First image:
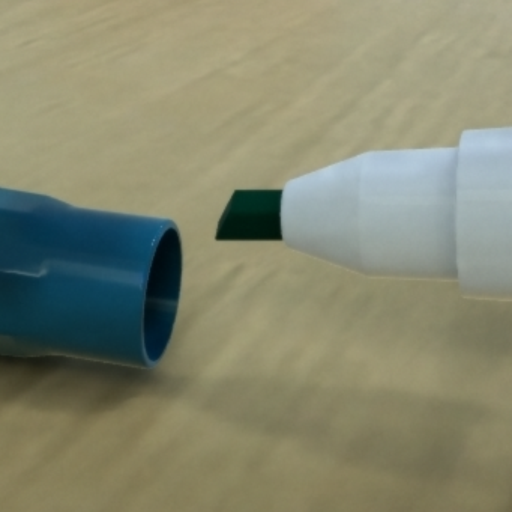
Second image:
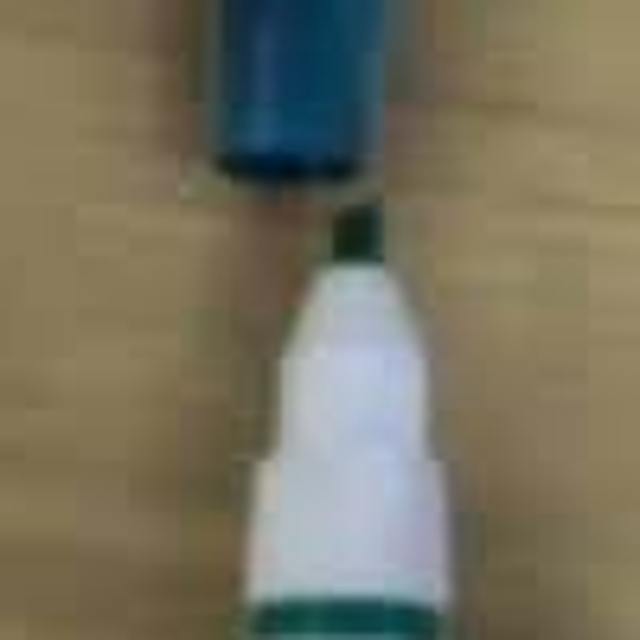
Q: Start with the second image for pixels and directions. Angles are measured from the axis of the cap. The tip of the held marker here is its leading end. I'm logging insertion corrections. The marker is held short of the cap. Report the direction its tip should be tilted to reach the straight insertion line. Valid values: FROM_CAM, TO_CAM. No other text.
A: TO_CAM
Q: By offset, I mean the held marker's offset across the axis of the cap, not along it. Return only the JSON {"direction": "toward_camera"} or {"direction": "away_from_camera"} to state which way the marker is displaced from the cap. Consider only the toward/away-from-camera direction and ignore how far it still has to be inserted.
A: {"direction": "toward_camera"}
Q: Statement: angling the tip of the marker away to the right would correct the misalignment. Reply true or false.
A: true
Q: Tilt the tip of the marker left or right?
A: Right
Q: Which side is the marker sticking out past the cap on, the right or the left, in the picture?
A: right
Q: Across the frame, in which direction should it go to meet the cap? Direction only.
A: left
